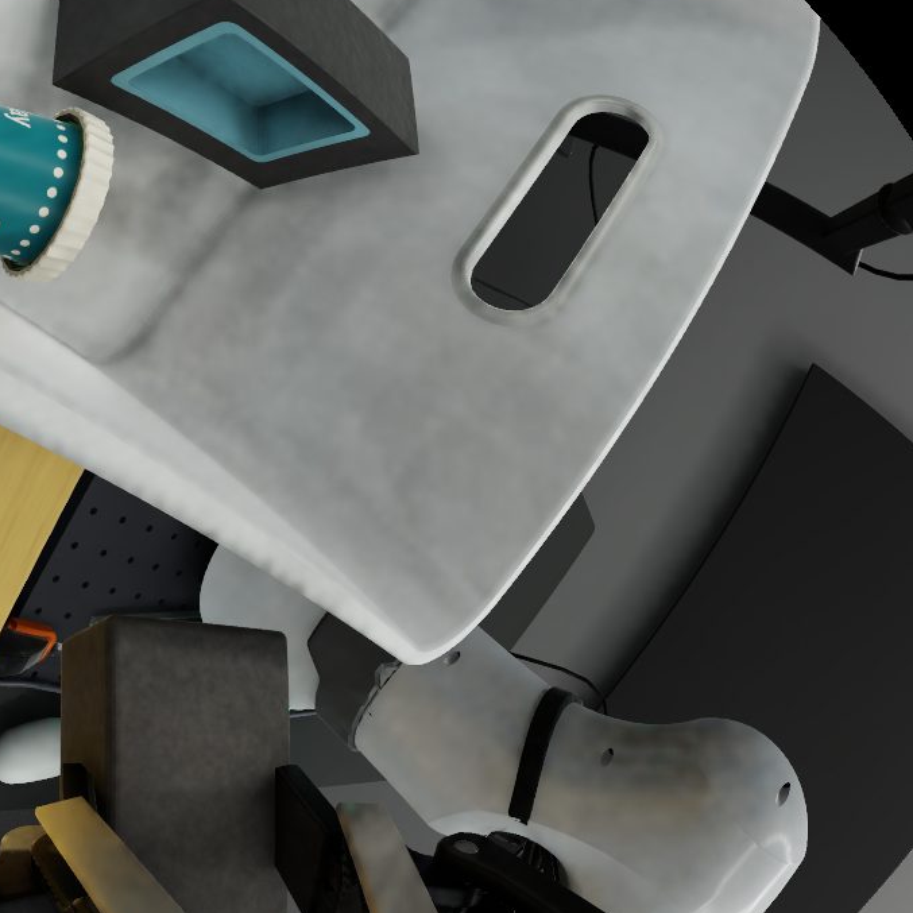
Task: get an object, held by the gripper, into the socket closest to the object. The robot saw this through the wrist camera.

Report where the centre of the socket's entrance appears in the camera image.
(246,101)
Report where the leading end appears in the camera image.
(173,633)
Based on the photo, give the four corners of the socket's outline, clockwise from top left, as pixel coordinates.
(123,82), (231,30), (360,129), (257,157)
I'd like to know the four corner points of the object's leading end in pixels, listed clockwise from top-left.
(59,638), (110,611), (289,629), (220,650)
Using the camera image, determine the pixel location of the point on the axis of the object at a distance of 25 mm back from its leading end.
(175,733)
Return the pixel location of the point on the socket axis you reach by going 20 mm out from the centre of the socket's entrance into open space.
(247,162)
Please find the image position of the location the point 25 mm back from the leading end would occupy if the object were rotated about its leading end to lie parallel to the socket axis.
(163,728)
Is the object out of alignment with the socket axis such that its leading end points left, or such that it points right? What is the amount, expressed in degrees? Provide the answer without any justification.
8° left
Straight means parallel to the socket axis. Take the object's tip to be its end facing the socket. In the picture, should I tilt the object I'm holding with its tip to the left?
No
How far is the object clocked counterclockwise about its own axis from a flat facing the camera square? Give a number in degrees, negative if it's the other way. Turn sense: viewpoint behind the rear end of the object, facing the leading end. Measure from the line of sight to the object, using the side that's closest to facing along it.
-29
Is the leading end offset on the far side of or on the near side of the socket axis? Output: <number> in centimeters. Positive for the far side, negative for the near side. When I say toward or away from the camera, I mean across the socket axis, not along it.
0.61
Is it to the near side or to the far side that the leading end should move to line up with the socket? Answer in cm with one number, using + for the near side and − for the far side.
0.61
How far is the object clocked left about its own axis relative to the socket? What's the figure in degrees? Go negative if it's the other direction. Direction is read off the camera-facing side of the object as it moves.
17
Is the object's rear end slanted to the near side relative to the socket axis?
yes
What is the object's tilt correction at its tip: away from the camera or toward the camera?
The tip needs 21° toward the camera.
